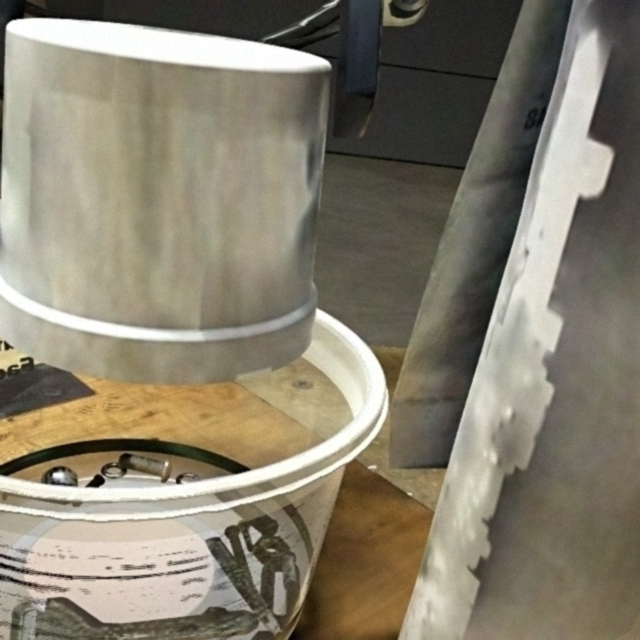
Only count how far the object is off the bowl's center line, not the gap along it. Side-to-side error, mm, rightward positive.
4.9 mm

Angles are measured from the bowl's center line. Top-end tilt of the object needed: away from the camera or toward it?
The top end needs tilting 2° toward the camera.

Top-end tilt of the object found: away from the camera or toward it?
The top end is tilted 2° away from the camera.

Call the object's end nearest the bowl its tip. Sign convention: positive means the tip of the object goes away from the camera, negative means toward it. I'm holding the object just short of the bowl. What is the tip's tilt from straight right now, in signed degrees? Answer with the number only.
-2
